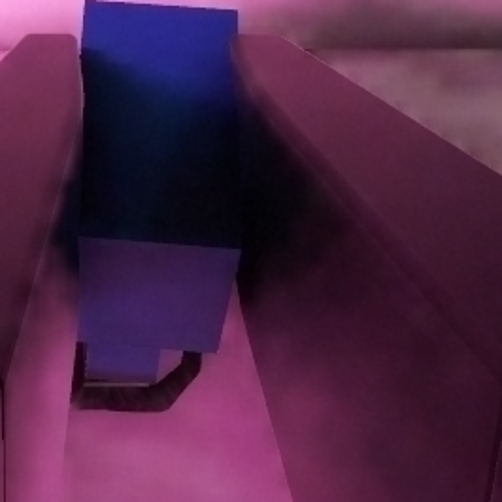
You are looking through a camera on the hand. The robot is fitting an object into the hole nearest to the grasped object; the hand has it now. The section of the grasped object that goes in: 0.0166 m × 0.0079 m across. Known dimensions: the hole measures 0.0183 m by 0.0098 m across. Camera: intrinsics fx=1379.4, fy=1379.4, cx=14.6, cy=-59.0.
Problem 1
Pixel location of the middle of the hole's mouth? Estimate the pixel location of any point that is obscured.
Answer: (130, 291)
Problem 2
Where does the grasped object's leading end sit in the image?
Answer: (136, 291)
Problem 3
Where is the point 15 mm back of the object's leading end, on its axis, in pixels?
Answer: (147, 200)
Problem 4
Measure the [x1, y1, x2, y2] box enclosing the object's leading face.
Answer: [86, 206, 182, 383]
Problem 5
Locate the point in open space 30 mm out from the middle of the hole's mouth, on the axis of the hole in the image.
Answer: (157, 283)
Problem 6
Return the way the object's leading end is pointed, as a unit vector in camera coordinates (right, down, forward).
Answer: [0.01, 0.67, 0.74]
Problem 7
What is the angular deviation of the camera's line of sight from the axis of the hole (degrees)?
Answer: 4
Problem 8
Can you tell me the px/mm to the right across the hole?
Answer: 10.0
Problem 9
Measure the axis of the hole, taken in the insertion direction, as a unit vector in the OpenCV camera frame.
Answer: [0.01, 0.26, 0.96]
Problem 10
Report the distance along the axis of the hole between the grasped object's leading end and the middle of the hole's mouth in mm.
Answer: Hard to tell when looking along the axis: about 8 to 24 mm. A side view would settle it.
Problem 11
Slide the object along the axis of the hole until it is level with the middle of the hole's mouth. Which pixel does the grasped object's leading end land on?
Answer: (122, 295)
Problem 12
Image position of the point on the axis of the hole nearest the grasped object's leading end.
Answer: (145, 287)
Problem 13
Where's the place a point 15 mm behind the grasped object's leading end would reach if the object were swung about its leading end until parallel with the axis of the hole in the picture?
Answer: (151, 288)
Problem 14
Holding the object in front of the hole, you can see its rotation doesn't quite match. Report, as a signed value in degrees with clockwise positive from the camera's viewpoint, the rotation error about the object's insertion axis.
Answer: +5 degrees
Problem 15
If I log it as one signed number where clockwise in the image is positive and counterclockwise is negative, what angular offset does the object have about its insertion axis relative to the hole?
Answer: 5°
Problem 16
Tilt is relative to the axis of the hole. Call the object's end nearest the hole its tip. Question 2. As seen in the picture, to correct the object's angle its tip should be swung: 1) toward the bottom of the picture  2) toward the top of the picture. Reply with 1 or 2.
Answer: 2
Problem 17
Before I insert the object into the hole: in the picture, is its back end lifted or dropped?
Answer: Lifted
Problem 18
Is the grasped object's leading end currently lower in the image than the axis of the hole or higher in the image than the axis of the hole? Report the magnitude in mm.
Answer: 0.4 mm lower
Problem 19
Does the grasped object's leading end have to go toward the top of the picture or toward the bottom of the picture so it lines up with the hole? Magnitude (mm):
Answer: 0.4 mm up
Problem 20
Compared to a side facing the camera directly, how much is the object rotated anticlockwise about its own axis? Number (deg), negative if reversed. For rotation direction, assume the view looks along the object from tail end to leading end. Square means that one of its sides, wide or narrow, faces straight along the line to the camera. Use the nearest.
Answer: +4
